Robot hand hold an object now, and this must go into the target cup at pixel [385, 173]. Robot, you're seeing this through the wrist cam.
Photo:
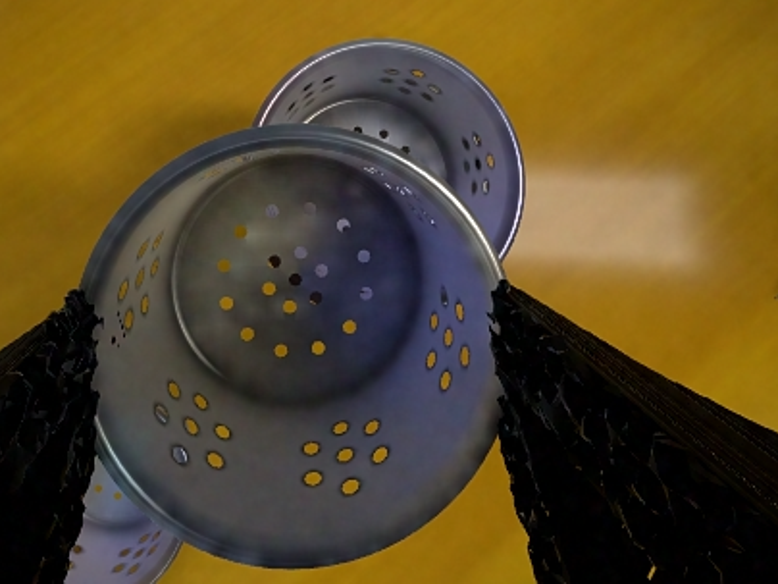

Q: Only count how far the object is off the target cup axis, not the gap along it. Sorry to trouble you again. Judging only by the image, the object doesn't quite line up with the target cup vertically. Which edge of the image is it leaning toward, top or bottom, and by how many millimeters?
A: Bottom, 25.5 mm
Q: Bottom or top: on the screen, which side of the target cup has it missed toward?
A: bottom
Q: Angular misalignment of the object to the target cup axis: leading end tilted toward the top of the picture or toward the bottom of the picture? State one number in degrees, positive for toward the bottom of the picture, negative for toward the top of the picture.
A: -10
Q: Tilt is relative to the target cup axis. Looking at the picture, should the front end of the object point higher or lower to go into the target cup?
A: lower
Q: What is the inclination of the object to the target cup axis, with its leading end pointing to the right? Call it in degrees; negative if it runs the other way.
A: 0
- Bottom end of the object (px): (295, 279)
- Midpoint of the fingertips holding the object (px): (295, 308)
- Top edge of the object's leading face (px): (295, 153)
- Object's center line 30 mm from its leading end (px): (295, 333)
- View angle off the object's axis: 18°
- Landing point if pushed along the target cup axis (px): (295, 274)
